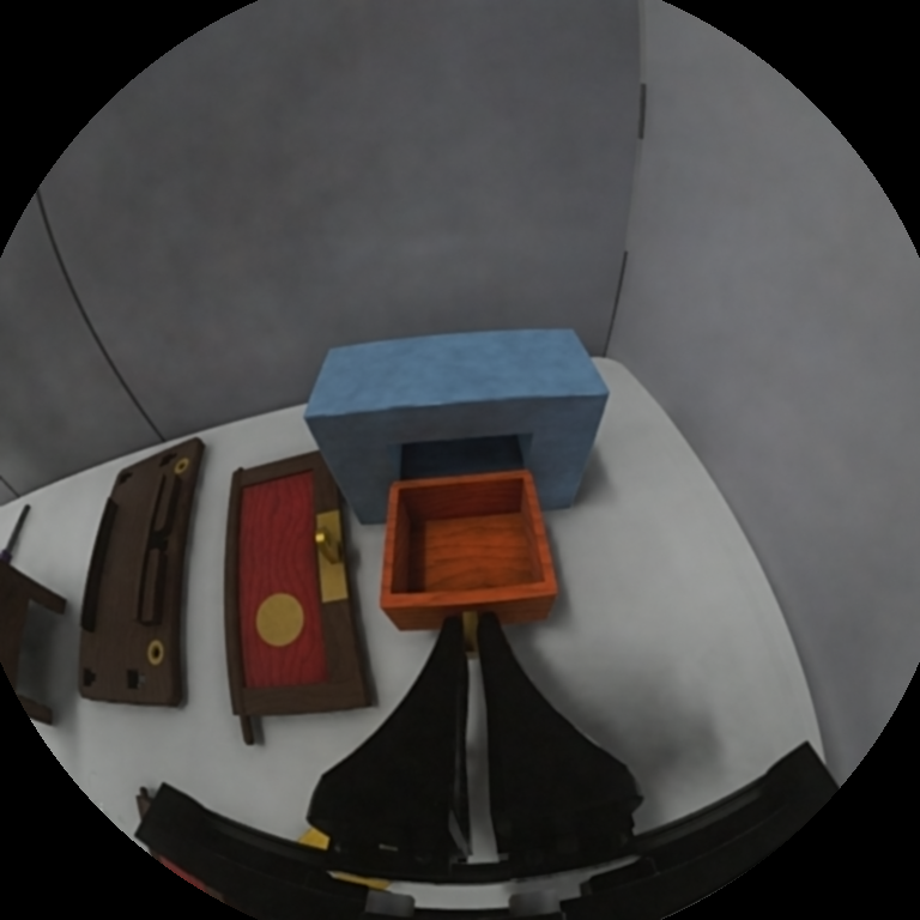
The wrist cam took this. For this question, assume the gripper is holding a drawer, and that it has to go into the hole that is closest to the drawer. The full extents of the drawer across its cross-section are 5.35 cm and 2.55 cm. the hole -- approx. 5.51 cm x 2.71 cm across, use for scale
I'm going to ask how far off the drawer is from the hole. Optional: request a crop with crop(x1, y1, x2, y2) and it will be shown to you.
crop(310, 400, 620, 710)
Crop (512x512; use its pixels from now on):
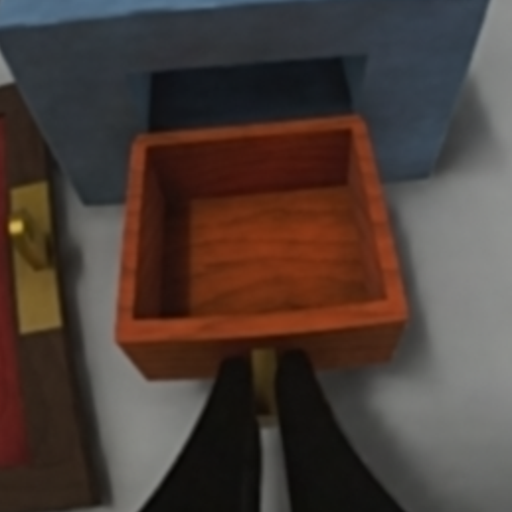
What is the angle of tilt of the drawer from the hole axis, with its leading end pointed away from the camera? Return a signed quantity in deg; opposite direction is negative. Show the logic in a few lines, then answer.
If it were straight, the drawer would be seen about 56° from end-on
It's seen about 51° from end-on
Its back end leans 56 - 51 = 5° closer to the camera, so its leading end points farther from the camera
So: 5
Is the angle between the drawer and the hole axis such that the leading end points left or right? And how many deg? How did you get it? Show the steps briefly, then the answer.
Leading end at x=251, y=157
50 mm back along its center line: x=264, y=352
If it were straight, that would be at x=267, y=358
The difference has a component of 2.1 px left
At about 5.01 px/mm, that's 2.1 / 5.01 = 0.4 mm
Its back end leans asin(0.4 / 50) = 0° that way
So: 0°
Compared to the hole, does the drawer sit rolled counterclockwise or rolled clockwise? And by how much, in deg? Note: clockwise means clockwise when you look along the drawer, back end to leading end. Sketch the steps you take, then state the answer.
Across its leading end, its midline runs from x=146, y=165 to x=357, y=147
Matched to the hole, that would run from x=146, y=164 to x=357, y=148
So it's rolled about 1° counterclockwise
So: Counterclockwise, 1°
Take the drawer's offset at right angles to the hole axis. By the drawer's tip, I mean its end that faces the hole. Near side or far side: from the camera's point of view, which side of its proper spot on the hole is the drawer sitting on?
Far side
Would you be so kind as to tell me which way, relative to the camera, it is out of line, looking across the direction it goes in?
Away from the camera
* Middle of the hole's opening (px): x=249, y=101
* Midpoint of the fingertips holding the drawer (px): x=267, y=389
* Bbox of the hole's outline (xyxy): [124, 53, 367, 142]
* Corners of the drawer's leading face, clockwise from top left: x=135, y=133, x=361, y=113, x=354, y=176, x=156, y=194
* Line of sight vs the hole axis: 51°
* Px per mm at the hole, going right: 4.2
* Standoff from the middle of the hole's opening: 8.6 mm
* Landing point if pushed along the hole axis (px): x=249, y=129
